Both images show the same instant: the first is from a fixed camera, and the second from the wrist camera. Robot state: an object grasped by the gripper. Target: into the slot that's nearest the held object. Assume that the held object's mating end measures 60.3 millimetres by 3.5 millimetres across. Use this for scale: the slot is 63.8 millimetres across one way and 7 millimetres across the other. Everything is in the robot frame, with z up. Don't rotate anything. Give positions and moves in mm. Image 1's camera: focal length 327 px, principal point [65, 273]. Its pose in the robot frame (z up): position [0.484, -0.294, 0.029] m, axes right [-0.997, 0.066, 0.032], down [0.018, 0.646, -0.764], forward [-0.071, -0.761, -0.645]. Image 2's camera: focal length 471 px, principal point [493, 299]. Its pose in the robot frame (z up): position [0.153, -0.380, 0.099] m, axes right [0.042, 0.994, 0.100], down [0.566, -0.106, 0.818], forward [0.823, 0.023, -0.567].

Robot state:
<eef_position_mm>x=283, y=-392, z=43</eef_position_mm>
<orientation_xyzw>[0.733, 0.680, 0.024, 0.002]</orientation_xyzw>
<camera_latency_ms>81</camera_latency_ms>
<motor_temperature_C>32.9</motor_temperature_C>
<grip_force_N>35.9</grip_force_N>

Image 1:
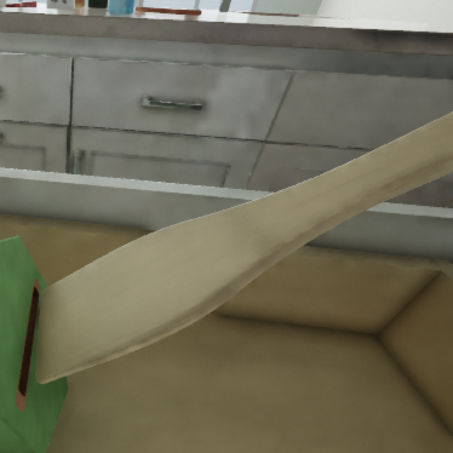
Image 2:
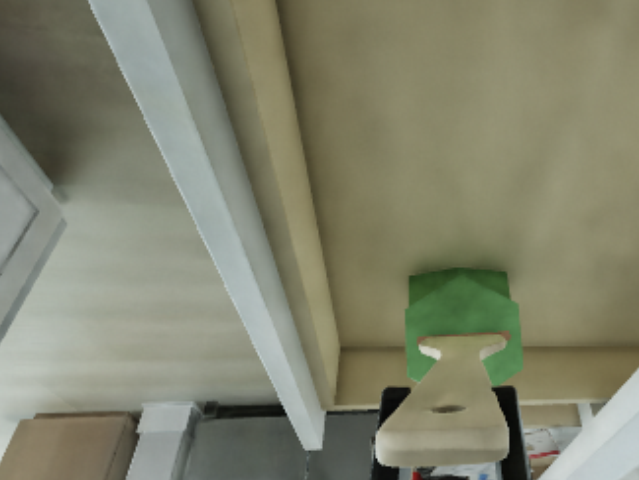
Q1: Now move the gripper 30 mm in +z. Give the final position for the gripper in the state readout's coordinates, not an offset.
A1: x=283, y=-392, z=73
